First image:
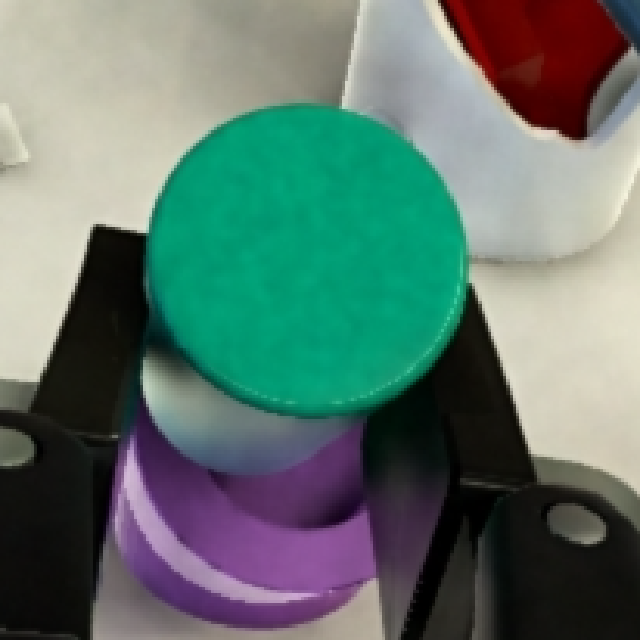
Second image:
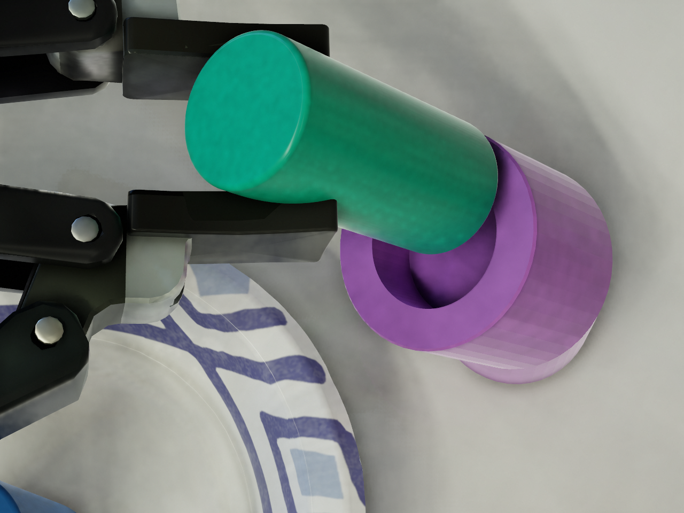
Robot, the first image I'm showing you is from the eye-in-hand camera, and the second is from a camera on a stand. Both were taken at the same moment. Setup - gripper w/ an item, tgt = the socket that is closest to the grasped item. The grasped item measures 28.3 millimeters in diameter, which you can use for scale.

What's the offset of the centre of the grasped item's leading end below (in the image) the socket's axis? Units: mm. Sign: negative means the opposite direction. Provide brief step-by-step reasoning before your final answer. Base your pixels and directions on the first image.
Leading end at (247, 372), socket at (304, 422)
Gap along the axis ≈ 3.6 mm
Pushed straight in, it lands at (244, 377)
Its miss has a component of 43.4 px up in the image
Scale that way ≈ 7.14 px/mm
Offset = 43.4 / 7.14 = 6.1 mm
So: -6.1
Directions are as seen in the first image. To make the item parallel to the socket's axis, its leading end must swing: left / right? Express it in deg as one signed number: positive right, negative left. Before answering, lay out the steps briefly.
Leading end at (247, 372)
50 mm back along its center line: (295, 282)
If it were straight, that would be at (314, 255)
The difference has a component of 19.4 px left
At about 10.44 px/mm, that's 19.4 / 10.44 = 1.9 mm
Its tail end leans asin(1.9 / 50) = 2° that way, so its leading end points right
So: -2
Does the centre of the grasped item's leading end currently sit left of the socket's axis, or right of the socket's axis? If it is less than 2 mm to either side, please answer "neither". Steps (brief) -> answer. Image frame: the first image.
Leading end at (247, 372), socket at (304, 422)
Gap along the axis ≈ 3.6 mm
Pushed straight in, it lands at (244, 377)
Its miss has a component of 59.7 px left
Scale that way ≈ 7.25 px/mm
Offset = 59.7 / 7.25 = 8.2 mm
So: Left
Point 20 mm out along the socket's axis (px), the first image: (332, 392)
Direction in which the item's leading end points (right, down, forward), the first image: [-0.08, 0.35, 0.94]
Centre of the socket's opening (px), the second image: (432, 237)
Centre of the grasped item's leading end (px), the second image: (440, 187)
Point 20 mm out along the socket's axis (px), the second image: (380, 219)
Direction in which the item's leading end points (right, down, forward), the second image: [0.61, 0.18, 0.77]
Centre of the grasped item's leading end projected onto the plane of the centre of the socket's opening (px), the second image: (449, 190)
